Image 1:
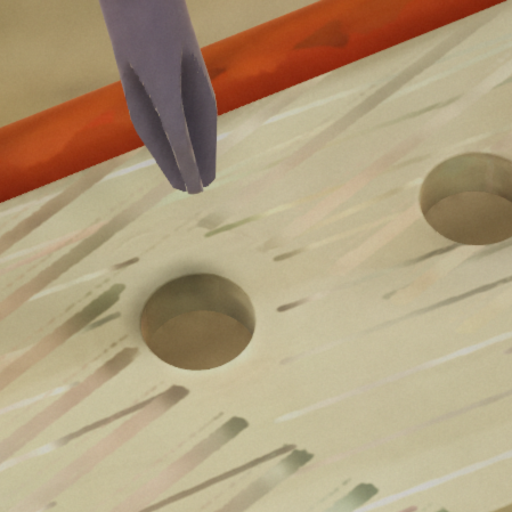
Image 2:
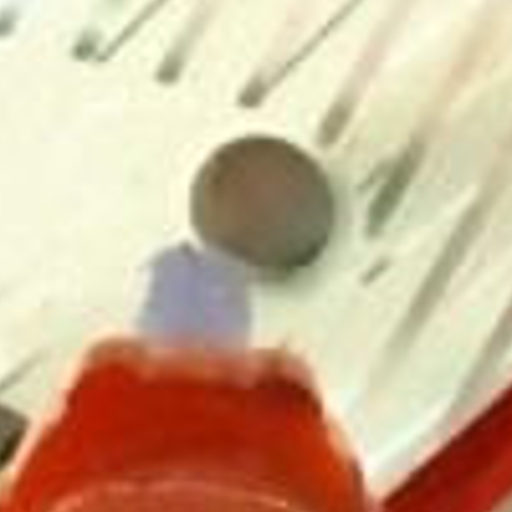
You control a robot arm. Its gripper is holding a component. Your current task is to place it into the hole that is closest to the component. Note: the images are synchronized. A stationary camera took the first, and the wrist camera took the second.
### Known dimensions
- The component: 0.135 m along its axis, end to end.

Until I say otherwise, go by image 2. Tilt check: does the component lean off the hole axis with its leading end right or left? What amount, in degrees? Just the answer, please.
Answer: 13° left

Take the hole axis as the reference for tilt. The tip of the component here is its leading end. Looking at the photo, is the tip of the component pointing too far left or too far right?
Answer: It's pointing too far left.

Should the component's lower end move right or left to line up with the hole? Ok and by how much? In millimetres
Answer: 0.5 mm right

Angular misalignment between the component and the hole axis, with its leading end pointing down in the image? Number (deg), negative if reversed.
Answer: -10

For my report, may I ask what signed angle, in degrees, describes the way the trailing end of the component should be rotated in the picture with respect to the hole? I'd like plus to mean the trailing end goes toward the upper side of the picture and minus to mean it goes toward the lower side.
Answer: +10°

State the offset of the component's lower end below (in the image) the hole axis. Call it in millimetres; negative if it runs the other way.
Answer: 2.6

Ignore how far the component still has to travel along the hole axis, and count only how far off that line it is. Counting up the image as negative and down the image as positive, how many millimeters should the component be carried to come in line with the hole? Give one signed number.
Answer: -2.6 mm

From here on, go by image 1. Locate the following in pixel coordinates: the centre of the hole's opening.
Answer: (197, 320)

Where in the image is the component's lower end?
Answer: (195, 184)

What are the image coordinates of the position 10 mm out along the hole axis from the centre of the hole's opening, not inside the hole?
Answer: (193, 278)

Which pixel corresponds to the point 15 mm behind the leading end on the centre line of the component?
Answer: (168, 90)

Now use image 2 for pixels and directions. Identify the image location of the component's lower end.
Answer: (193, 265)

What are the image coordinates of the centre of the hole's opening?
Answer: (259, 208)

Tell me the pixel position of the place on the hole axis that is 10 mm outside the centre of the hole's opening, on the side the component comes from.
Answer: (238, 217)

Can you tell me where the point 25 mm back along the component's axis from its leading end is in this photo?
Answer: (192, 357)

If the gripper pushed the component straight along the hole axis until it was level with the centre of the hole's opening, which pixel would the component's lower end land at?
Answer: (254, 234)

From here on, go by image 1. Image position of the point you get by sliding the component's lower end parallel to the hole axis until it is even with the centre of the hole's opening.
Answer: (207, 305)

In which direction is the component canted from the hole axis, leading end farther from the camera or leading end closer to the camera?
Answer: closer

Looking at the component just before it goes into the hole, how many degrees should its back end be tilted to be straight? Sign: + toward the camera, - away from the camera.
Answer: +14°

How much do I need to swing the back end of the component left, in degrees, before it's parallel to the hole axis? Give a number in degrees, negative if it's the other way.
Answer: -8
